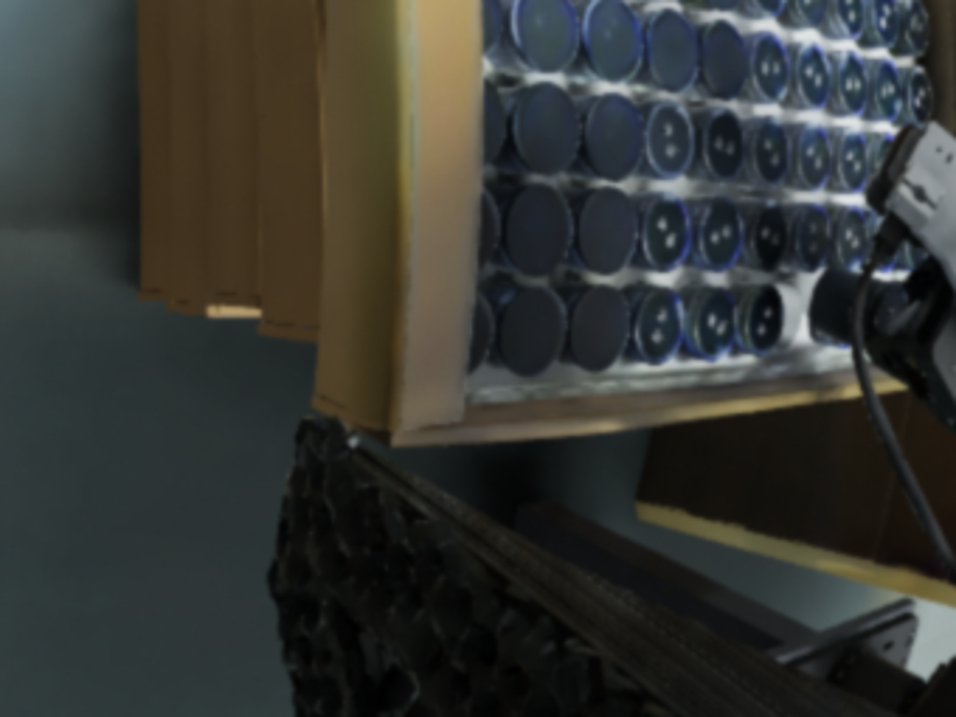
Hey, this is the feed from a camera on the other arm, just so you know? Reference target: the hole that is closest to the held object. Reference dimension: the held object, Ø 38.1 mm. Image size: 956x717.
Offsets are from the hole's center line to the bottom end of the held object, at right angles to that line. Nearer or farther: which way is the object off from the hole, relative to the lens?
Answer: Farther

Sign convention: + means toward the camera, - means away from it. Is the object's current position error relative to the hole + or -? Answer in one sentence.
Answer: The error is -.

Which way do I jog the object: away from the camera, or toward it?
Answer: toward

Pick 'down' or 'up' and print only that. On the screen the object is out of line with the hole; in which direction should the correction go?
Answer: down

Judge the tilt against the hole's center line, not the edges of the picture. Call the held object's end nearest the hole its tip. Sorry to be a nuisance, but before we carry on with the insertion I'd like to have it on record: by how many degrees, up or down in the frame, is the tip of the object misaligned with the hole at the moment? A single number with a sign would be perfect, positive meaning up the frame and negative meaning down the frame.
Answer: +6°

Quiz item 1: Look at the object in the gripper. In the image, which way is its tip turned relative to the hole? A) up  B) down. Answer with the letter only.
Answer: A

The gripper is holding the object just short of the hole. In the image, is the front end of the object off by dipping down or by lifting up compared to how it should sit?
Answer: up
